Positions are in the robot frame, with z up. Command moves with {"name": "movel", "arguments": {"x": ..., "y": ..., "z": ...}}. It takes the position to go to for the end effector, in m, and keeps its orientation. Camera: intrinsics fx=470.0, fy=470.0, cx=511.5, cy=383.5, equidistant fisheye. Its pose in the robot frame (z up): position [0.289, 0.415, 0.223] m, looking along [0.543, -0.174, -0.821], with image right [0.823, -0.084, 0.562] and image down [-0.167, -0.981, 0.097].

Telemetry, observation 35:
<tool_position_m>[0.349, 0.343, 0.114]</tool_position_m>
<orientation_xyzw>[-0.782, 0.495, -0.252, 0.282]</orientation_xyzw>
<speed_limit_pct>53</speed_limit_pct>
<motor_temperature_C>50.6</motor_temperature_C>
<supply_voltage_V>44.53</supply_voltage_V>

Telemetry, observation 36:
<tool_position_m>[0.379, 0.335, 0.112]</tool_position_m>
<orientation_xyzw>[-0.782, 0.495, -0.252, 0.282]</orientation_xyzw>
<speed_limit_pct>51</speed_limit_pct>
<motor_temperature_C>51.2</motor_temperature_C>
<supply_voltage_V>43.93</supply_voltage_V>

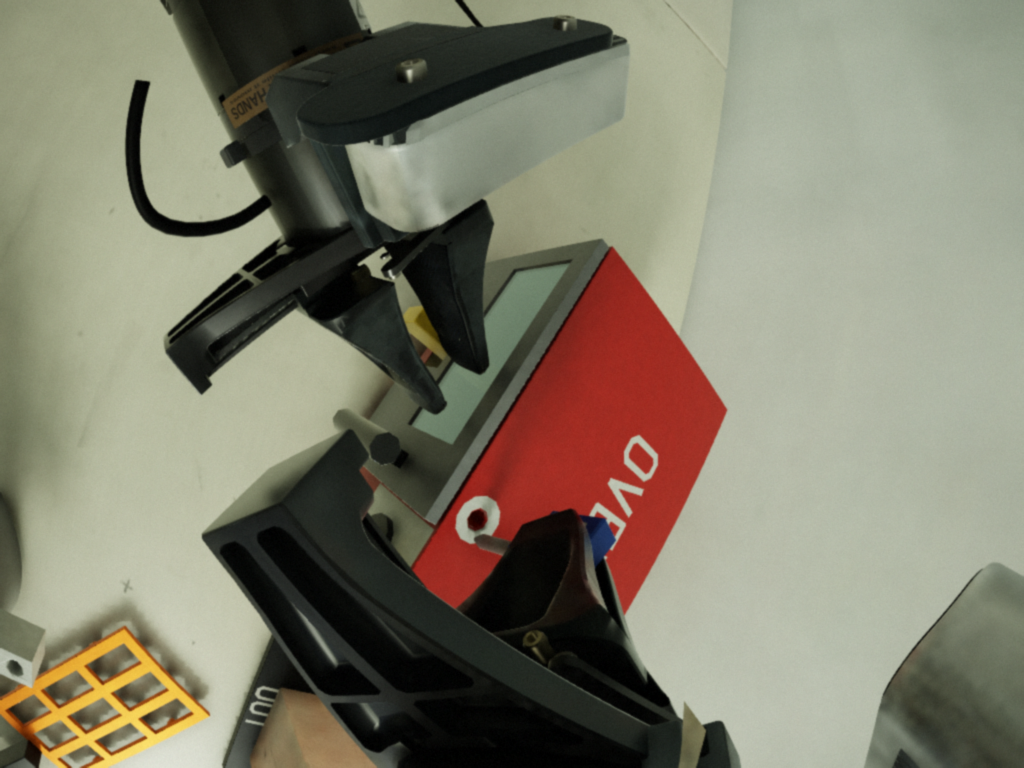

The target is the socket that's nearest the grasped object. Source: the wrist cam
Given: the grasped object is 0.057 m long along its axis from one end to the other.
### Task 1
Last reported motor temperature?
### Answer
51.2 C
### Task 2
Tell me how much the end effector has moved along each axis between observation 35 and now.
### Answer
[0.030, -0.008, -0.002]
